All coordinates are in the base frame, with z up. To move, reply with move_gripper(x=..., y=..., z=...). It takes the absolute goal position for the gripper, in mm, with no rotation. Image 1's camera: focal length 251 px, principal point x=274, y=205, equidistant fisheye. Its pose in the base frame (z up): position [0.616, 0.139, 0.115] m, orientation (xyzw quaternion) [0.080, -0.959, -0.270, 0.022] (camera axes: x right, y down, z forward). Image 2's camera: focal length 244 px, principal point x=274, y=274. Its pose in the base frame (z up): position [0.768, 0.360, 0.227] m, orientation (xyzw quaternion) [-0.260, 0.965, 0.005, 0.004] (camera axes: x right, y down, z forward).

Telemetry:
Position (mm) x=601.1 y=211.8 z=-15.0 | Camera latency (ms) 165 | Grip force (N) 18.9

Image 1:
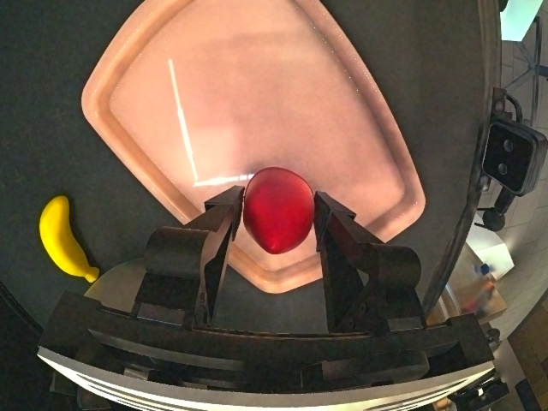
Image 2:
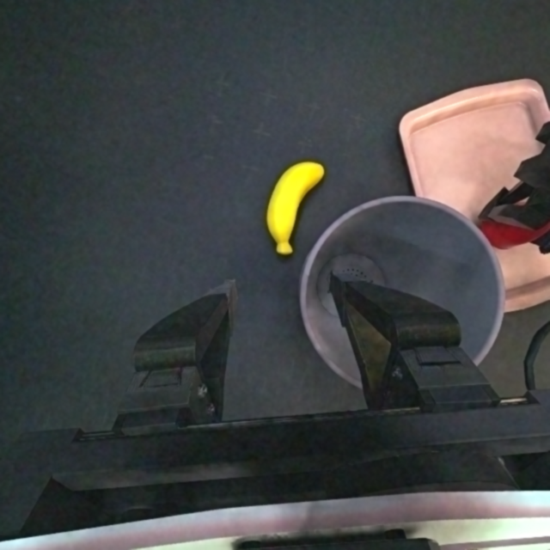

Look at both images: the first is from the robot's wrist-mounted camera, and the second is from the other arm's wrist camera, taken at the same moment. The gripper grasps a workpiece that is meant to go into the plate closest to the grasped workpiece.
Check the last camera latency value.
165 ms
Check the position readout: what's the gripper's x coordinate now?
601.1
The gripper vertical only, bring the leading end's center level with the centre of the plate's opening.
move_gripper(x=601.1, y=211.8, z=-21.2)
